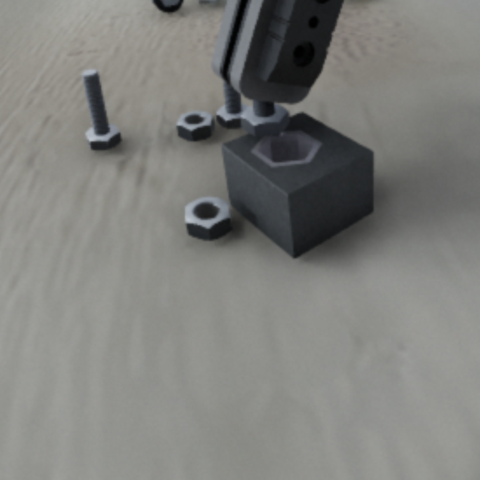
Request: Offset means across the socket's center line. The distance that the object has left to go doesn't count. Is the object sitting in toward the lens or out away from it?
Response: out

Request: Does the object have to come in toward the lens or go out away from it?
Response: in

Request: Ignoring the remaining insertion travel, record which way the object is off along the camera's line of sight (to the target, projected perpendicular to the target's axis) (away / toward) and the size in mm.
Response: Away, 9.0 mm

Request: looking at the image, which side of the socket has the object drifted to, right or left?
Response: left

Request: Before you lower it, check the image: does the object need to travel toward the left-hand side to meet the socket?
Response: No

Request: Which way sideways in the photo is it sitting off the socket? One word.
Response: left
